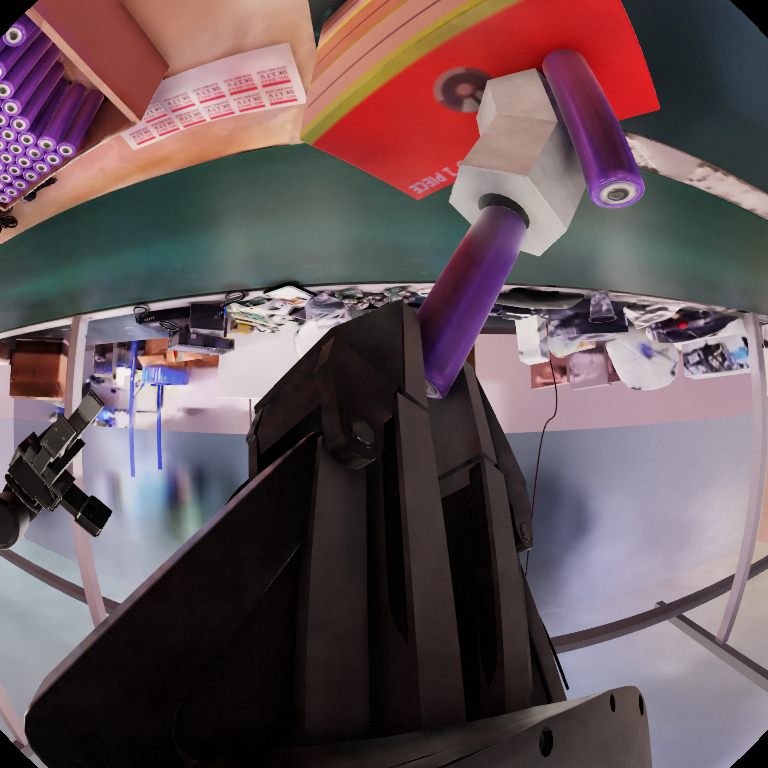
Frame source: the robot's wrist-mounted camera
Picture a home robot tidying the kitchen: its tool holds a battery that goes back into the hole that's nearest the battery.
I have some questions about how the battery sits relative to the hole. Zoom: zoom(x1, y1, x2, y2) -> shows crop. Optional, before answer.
zoom(360, 180, 590, 410)
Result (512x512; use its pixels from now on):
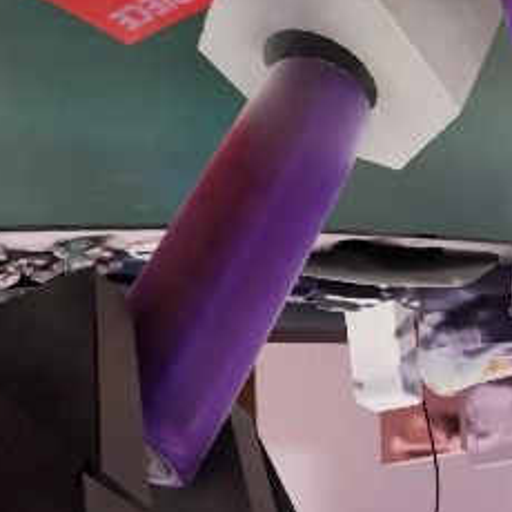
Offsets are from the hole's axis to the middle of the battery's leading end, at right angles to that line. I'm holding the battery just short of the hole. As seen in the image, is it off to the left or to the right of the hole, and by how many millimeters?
To the right, 2 mm
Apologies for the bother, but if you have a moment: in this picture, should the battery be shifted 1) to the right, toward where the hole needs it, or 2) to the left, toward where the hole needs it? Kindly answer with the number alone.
2
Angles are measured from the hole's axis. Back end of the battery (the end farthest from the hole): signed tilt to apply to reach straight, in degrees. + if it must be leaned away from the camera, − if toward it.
12°
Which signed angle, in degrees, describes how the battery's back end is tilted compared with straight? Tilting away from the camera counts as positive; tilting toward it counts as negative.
-12°
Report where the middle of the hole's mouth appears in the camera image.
[319, 75]
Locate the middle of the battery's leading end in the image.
[318, 100]
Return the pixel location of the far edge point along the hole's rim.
[303, 104]
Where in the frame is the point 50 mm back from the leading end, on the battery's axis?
[177, 351]
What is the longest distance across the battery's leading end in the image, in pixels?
118 px
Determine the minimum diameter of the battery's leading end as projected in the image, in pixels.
80 px
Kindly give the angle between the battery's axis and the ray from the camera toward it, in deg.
44°
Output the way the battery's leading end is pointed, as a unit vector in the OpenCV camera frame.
[0.50, -0.83, 0.24]
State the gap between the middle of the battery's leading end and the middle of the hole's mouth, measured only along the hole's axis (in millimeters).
3 mm
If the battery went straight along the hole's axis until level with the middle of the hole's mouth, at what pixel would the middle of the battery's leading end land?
[326, 86]
